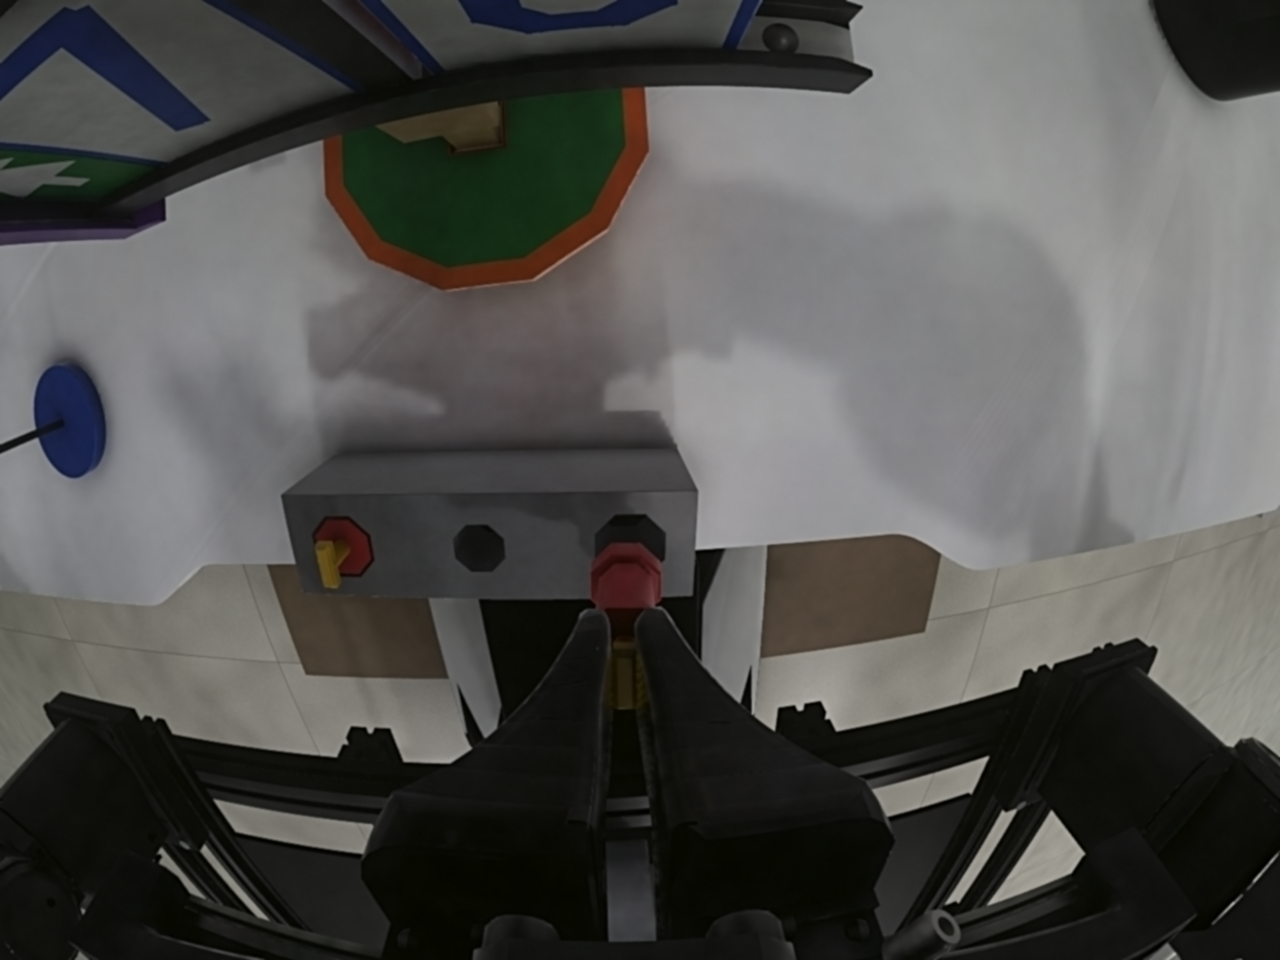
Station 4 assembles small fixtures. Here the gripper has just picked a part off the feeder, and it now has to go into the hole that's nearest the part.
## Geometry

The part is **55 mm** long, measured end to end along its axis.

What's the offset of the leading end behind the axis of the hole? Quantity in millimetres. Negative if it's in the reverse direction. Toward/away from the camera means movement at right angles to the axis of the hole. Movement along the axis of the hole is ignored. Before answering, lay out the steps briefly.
Leading end at (626, 572), hole at (630, 547)
Gap along the axis ≈ 12.6 mm
Pushed straight in, it lands at (623, 553)
Its miss has a component of 5.1 px away from the viewer
Scale that way ≈ 2.96 px/mm
Offset = 5.1 / 2.96 = 1.7 mm
Final answer: 1.7

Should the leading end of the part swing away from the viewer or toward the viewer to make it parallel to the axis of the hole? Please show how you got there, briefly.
Leading end at (626, 572)
50 mm back along its center line: (624, 670)
If it were straight, that would be at (639, 686)
The difference has a component of 17.0 px toward the viewer
At about 3.71 px/mm, that's 17.0 / 3.71 = 4.6 mm
Its tail end leans asin(4.6 / 50) = 5° that way, so its leading end points away from the viewer
Final answer: toward

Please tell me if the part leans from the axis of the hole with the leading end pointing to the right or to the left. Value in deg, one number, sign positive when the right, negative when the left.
3

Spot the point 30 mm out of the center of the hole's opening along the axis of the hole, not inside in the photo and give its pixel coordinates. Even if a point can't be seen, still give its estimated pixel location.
(637, 598)

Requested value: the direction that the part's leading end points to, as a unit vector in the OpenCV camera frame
[-0.02, -0.25, 0.97]

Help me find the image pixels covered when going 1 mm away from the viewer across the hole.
3.0
